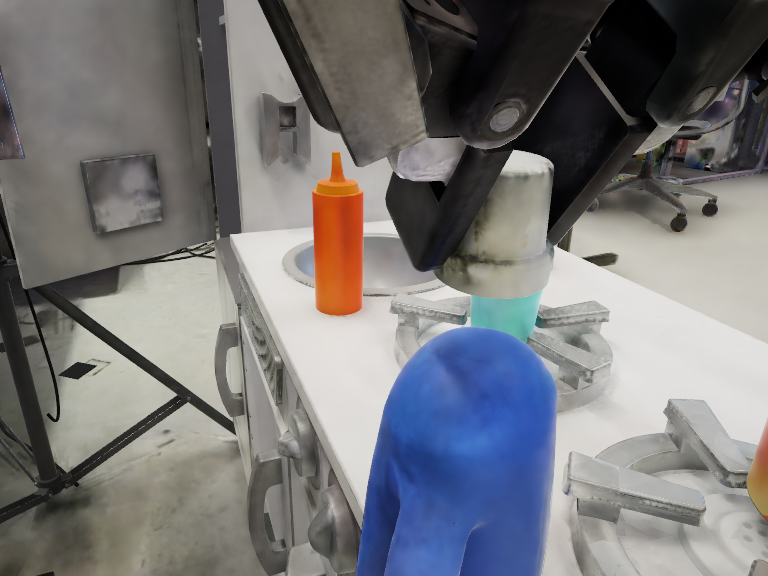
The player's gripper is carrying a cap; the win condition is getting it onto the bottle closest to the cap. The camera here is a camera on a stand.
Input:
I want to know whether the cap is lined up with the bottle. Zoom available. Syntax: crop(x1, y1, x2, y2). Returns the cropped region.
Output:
crop(380, 110, 700, 430)
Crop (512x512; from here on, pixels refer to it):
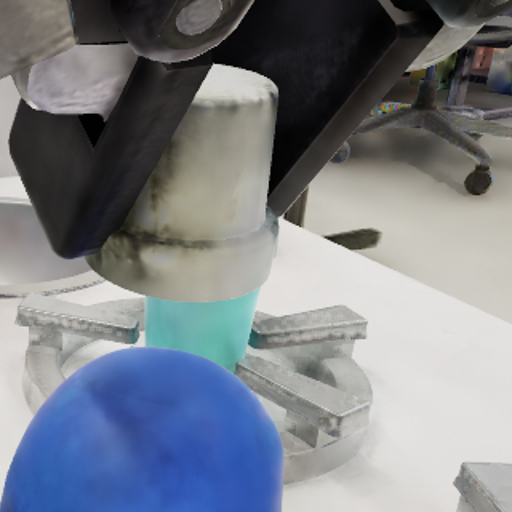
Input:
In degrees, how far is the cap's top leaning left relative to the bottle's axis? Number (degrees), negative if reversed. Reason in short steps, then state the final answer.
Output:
Leading end at (174, 258)
20 mm back along its center line: (194, 117)
If it were straight, that would be at (189, 113)
The difference has a component of 4.6 px right
At about 7.98 px/mm, that's 4.6 / 7.98 = 0.6 mm
Its top leans asin(0.6 / 20) = 2° that way, so its leading end points left
=> -2
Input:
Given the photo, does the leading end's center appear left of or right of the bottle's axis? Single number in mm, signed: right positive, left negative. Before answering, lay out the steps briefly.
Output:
Leading end at (174, 258), bottle at (153, 368)
Gap along the axis ≈ 17.6 mm
Pushed straight on, it lands at (163, 372)
Its miss has a component of 9.7 px right
Scale that way ≈ 6.98 px/mm
Offset = 9.7 / 6.98 = 1.4 mm
=> 1.4
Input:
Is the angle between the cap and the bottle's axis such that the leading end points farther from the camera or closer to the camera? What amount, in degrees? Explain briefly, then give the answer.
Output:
If it were straight, the cap would be seen about 70° from end-on
It's seen about 64° from end-on
Its top leans 70 - 64 = 6° closer to the camera, so its leading end points farther from the camera
=> farther, 6°
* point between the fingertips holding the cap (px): (141, 183)
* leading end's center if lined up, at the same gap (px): (164, 255)
